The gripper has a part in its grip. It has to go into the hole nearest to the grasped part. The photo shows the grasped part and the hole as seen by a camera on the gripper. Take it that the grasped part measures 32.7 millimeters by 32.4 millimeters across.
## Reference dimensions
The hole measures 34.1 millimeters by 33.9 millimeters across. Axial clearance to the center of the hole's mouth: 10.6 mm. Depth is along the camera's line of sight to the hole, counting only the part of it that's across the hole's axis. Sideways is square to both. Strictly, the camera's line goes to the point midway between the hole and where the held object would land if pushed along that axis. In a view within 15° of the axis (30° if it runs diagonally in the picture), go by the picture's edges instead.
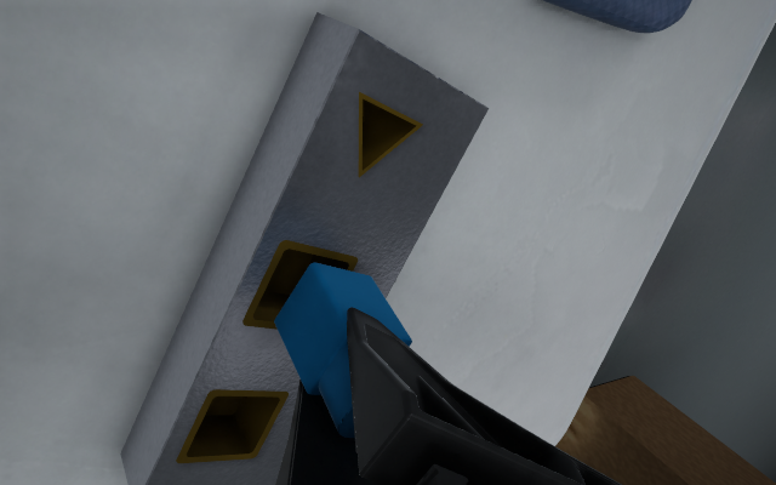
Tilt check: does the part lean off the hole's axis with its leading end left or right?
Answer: right
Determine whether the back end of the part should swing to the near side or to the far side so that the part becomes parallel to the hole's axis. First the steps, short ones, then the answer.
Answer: If it were straight, the part would be seen about 44° from end-on
It's seen about 48° from end-on
Its back end leans 48 - 44 = 4° to the far side, so its leading end points to the near side
=> near side
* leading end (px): [323, 299]
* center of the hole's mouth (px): [302, 290]
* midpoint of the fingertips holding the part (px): [341, 347]
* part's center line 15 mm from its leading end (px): [337, 323]
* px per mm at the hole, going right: 2.4
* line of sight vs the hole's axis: 42°
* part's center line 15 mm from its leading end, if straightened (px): [340, 319]
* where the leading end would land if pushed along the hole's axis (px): [312, 285]
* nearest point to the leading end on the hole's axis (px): [313, 303]
